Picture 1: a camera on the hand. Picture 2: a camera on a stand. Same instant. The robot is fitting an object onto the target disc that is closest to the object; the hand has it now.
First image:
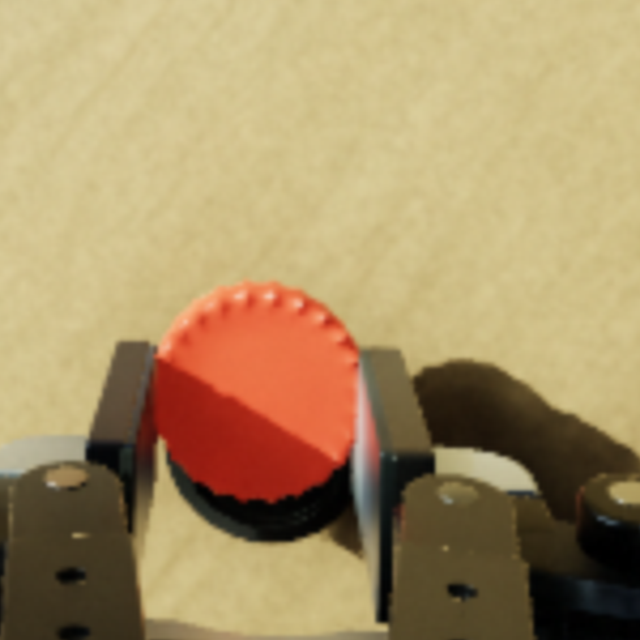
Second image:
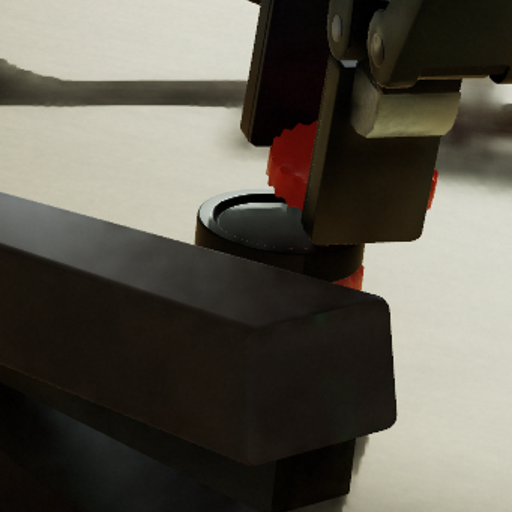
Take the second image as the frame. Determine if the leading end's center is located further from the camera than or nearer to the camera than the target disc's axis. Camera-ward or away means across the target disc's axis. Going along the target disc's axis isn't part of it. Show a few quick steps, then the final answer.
The second image: leading end at (349, 188), target disc at (282, 220)
The first image: leading end at (258, 381), target disc at (263, 447)
Let g be the gap along the axis, d the offset away from the second image's camera, and s the offset to the right in the second image
s ≈ 11.9 mm
In the second image it looks 7.3 mm out along the axis: 0.93 g + 0.38 d = 7.3
In the first image it looks -3.0 mm across the axis (right is positive): -0.98 d + 0.2 s = -3.0
Solving: g = 5.6 mm, d = 5.5 mm
So: further
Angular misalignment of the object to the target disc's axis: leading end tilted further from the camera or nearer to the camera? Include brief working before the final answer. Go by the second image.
If it were straight, the object would be seen about 68° from end-on
It's seen about 62° from end-on
Its back end leans 68 - 62 = 6° nearer to the camera, so its leading end points further from the camera
So: further
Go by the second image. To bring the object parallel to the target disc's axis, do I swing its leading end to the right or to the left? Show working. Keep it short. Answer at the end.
Leading end at (349, 188)
10 mm back along its center line: (357, 142)
If it were straight, that would be at (355, 139)
The difference has a component of 2.6 px to the right
At about 5.34 px/mm, that's 2.6 / 5.34 = 0.5 mm
Its back end leans asin(0.5 / 10) = 3° that way, so its leading end points to the left
So: right
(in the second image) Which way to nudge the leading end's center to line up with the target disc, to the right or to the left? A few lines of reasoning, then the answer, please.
Leading end at (349, 188), target disc at (282, 220)
Gap along the axis ≈ 5.7 mm
Pushed straight on, it lands at (346, 216)
Its miss has a component of 63.2 px to the right
Scale that way ≈ 5.31 px/mm
Offset = 63.2 / 5.31 = 11.9 mm
So: left
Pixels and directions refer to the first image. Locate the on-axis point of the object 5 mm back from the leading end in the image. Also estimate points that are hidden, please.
(258, 394)
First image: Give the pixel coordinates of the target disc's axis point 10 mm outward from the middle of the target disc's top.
(256, 478)
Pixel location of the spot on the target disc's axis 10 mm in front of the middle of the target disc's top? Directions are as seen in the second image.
(287, 170)
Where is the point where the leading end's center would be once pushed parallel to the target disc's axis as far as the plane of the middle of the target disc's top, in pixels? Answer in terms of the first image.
(262, 366)
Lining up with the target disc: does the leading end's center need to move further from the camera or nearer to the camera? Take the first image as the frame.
further
